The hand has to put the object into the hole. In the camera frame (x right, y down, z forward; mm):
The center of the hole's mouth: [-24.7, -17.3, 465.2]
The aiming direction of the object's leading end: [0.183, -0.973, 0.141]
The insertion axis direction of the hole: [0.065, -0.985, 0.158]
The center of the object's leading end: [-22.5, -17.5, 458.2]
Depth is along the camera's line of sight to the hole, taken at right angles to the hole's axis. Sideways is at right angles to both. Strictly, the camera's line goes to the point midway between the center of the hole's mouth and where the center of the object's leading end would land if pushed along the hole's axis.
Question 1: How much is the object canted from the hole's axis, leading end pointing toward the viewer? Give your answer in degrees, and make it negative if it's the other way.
1
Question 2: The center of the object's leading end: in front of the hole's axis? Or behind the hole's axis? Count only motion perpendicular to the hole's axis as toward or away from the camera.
in front
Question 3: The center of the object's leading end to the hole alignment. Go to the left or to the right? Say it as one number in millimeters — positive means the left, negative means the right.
1.8
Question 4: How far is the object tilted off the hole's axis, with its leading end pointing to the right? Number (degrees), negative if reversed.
7
